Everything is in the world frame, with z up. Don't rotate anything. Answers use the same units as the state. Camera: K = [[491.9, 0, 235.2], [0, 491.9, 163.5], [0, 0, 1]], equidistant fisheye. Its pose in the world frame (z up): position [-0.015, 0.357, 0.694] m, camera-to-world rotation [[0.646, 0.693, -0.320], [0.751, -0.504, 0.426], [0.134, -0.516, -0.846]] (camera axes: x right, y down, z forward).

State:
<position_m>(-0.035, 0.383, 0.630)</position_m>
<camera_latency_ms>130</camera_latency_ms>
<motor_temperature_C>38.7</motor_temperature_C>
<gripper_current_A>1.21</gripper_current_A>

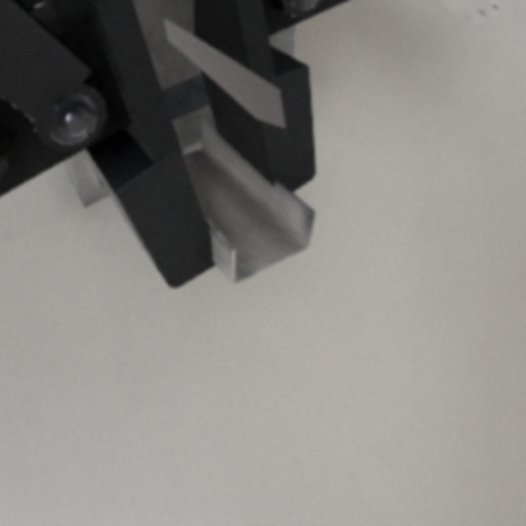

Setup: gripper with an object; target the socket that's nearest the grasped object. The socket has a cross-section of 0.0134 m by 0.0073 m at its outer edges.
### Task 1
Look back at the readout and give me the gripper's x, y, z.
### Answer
(-0.035, 0.383, 0.630)
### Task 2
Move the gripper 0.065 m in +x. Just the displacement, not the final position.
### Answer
(0.065, 0.000, 0.000)
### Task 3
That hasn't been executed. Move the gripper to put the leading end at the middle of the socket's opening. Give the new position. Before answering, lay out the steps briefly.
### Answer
Now at (-0.035, 0.383, 0.630)
Move by (-0.007, 0.007, -0.001)
x: -0.035 - 0.007 = -0.042
y: 0.383 + 0.007 = 0.390
z: 0.630 - 0.001 = 0.629
Answer: (-0.042, 0.390, 0.629)
